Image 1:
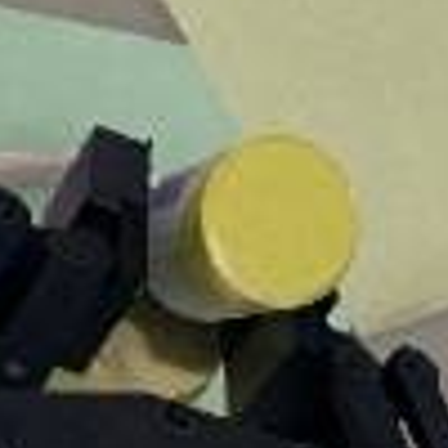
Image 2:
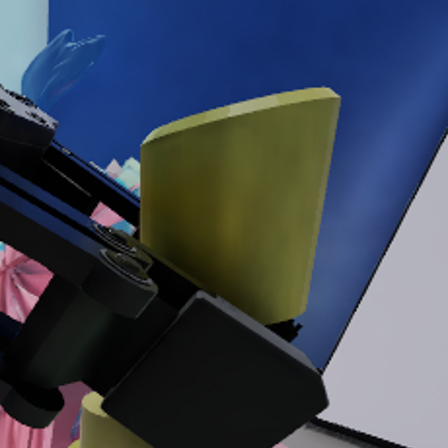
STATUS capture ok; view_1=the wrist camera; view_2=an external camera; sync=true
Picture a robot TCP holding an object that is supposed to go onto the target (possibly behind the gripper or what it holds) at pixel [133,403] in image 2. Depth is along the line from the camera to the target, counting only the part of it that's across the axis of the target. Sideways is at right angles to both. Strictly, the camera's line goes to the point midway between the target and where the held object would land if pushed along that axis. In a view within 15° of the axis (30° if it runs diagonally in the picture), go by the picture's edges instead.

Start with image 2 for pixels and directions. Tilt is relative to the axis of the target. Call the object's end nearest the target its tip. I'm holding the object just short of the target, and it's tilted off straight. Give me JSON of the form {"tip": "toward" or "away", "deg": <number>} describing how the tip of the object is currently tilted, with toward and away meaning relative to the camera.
{"tip": "away", "deg": 4}
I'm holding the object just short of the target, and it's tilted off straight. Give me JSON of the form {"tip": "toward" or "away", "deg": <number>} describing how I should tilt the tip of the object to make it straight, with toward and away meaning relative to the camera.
{"tip": "toward", "deg": 4}
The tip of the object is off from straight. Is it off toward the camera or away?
away
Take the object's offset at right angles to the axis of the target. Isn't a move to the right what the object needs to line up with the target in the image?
No
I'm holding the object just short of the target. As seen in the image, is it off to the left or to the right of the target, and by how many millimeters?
To the right, 9.7 mm
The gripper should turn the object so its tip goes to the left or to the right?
So the tip goes to the left.
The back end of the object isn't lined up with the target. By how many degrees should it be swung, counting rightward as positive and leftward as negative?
+5°
